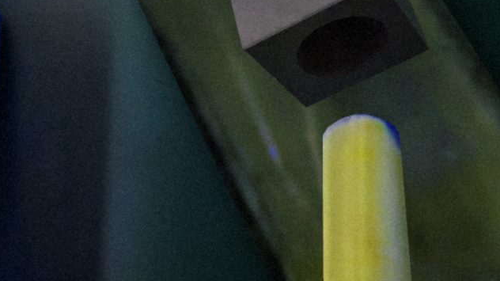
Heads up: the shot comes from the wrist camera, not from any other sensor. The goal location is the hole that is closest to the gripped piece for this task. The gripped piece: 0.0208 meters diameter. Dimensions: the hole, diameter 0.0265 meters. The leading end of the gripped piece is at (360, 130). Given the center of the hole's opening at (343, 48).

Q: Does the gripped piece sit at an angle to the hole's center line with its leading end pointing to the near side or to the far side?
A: far side
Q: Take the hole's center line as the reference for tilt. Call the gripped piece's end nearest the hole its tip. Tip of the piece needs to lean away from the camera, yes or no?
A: No
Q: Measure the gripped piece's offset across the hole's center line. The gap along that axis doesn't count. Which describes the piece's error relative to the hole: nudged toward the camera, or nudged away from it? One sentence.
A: It's nudged away from the camera.
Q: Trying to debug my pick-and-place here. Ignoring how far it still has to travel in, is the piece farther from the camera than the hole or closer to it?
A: Farther
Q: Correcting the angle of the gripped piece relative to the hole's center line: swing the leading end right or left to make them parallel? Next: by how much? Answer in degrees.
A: 12° left
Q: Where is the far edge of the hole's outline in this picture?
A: (351, 73)
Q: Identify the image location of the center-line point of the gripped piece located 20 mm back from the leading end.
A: (363, 191)
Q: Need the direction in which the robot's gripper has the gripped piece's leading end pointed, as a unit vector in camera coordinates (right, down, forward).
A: [0.06, -0.74, 0.67]
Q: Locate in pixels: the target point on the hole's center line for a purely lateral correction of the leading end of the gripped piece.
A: (361, 102)
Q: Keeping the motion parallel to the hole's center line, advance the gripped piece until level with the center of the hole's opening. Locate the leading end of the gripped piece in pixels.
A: (343, 77)
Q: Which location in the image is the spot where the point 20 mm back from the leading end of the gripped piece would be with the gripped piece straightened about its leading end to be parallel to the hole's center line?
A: (381, 194)
